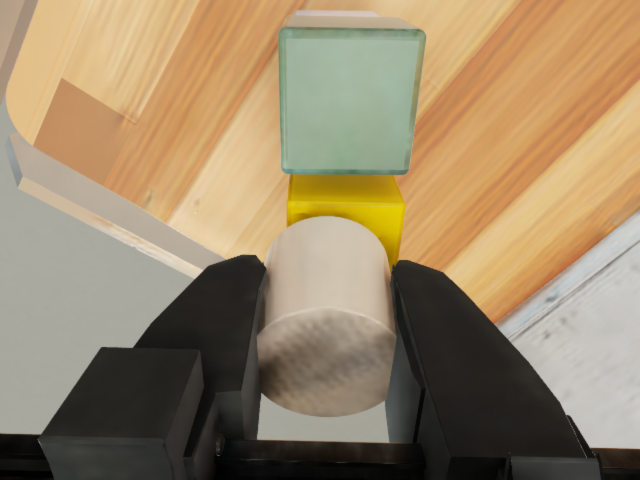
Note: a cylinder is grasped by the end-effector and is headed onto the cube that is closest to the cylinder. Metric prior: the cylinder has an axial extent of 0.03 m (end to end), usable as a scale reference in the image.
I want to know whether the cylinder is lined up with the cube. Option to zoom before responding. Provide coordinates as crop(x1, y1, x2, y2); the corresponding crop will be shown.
crop(200, 160, 510, 470)
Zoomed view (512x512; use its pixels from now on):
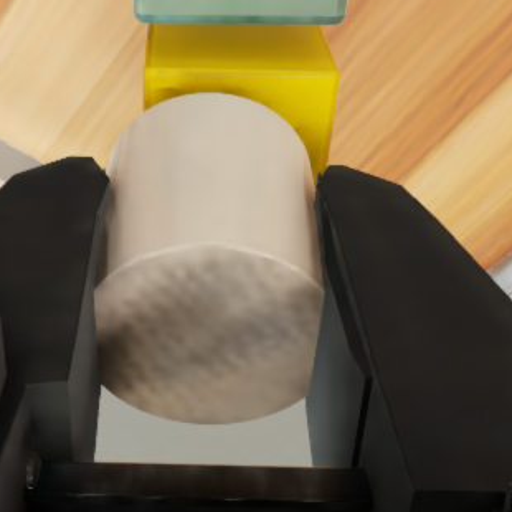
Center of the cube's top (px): [236, 156]
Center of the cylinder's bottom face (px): [208, 178]
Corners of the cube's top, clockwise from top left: [140, 68], [343, 74], [319, 233], [141, 229]
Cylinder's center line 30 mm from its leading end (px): [209, 344]
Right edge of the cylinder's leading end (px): [310, 172]
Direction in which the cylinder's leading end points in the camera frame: [0.01, -0.55, 0.84]
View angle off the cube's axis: 33.0°
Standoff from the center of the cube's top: 6 mm
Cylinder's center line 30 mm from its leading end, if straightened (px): [215, 336]
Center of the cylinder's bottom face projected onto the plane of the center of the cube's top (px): [208, 156]
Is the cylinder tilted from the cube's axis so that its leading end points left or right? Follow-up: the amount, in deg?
Right, 1.5°
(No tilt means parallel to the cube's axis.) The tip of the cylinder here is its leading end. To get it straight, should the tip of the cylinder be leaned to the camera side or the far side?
Lean it 2.3° to the far side.
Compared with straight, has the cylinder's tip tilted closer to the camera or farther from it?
Closer to the camera.
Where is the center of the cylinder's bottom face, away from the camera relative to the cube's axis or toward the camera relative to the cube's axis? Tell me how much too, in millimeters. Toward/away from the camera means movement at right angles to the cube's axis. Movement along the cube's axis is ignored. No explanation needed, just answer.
0 mm
